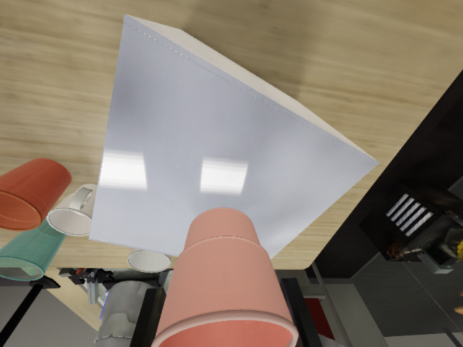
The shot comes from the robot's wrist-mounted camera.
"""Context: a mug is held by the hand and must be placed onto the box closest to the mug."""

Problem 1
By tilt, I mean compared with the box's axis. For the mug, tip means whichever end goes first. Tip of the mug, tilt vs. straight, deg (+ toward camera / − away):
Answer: -5.4°
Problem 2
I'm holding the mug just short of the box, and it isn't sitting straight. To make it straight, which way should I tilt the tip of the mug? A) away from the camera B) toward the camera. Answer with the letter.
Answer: B
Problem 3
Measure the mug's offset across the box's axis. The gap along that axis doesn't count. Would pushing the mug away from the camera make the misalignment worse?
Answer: Yes
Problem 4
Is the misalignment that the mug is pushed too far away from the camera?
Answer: Yes
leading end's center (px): [221, 230]
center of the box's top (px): [221, 204]
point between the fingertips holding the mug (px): [224, 281]
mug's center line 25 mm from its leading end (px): [223, 262]
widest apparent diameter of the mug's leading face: 64 px
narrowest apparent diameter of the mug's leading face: 45 px
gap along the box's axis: 16.0 mm
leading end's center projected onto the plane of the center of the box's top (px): [220, 214]
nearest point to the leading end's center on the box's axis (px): [222, 221]
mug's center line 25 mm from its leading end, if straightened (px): [223, 264]
